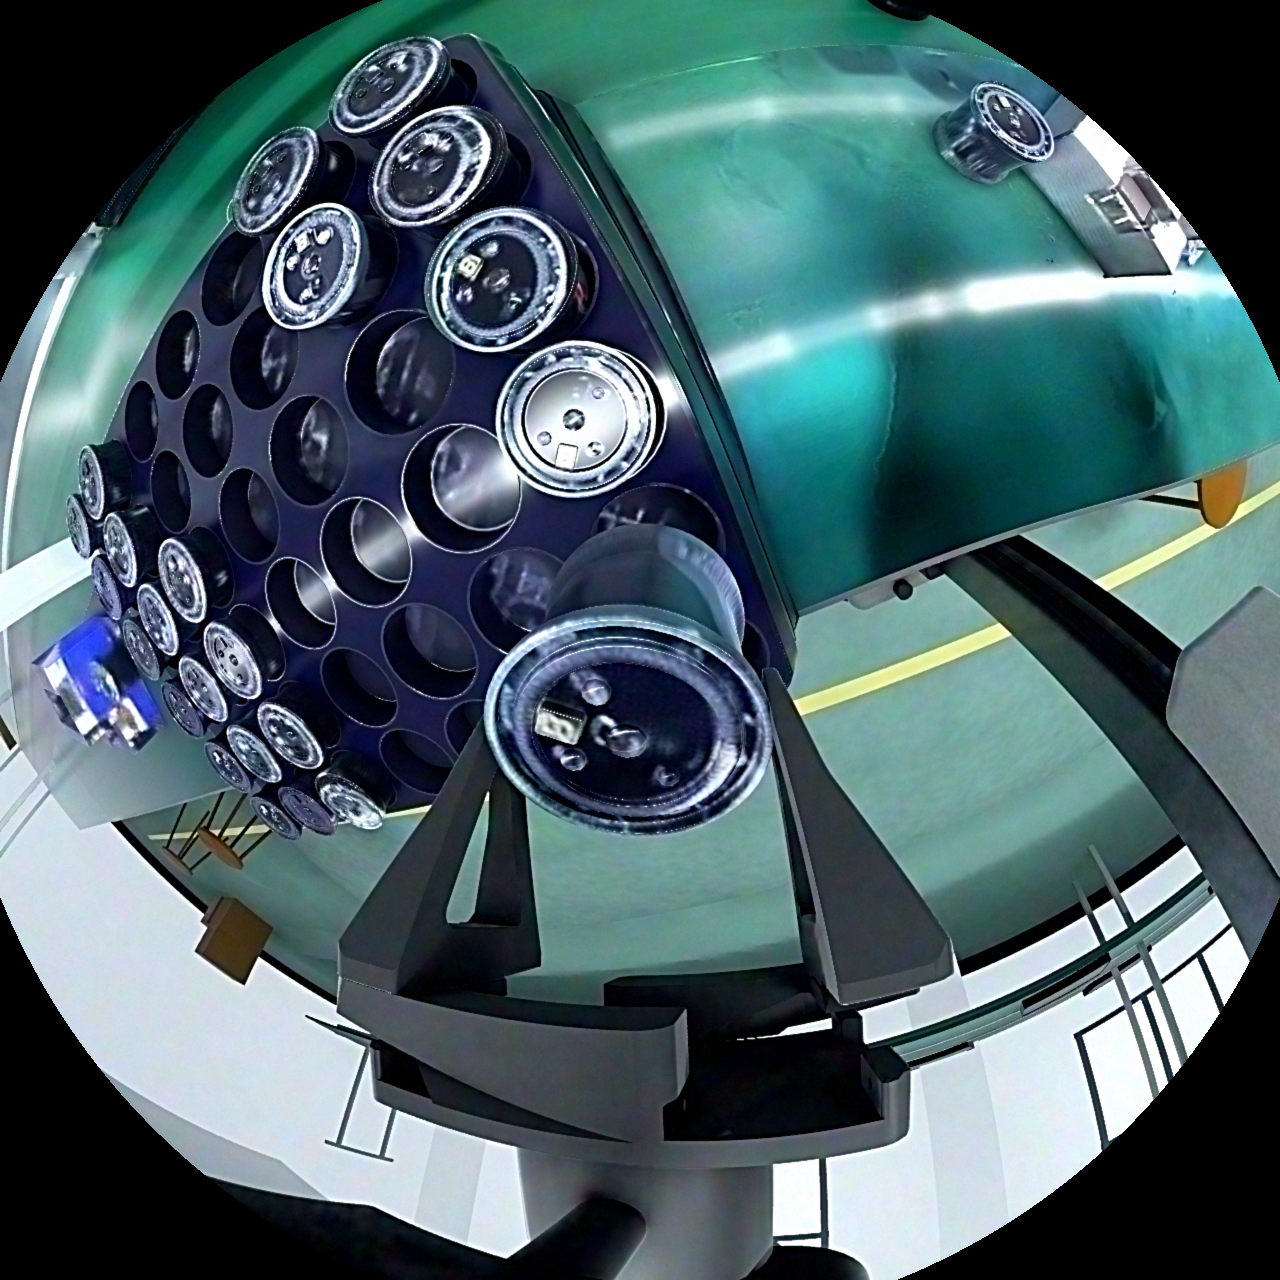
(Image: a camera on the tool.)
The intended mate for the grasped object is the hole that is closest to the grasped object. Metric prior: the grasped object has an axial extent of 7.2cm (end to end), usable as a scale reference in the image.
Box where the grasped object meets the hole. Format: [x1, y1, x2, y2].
[380, 410, 800, 830]
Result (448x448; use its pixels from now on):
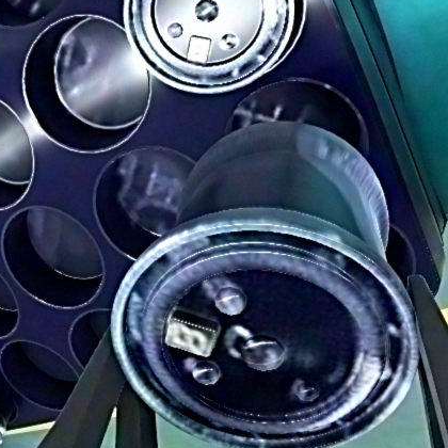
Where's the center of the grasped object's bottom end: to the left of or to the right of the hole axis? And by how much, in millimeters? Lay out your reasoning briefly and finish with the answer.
Leading end at (283, 218), hole at (293, 150)
Gap along the axis ≈ 87.1 mm
Pushed straight in, it lands at (293, 139)
Its miss has a component of 1.3 px left
Scale that way ≈ 1.99 px/mm
Offset = 1.3 / 1.99 = 0.7 mm
=> left, 0.7 mm
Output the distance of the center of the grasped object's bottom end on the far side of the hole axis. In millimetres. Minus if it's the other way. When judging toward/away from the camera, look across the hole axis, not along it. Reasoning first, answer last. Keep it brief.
Leading end at (283, 218), hole at (293, 150)
Gap along the axis ≈ 87.1 mm
Pushed straight in, it lands at (293, 139)
Its miss has a component of 10.2 px to the near side
Scale that way ≈ 1.87 px/mm
Offset = 10.2 / 1.87 = 5.5 mm
=> -5.5
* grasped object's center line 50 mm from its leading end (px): (270, 304)
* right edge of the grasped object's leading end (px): (383, 231)
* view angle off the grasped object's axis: 27°
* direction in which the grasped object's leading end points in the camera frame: [0.08, -0.50, 0.86]
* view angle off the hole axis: 19°
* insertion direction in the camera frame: [0.07, -0.50, 0.86]
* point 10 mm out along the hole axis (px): (292, 156)
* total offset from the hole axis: 5.5 mm
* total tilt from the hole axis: 1°
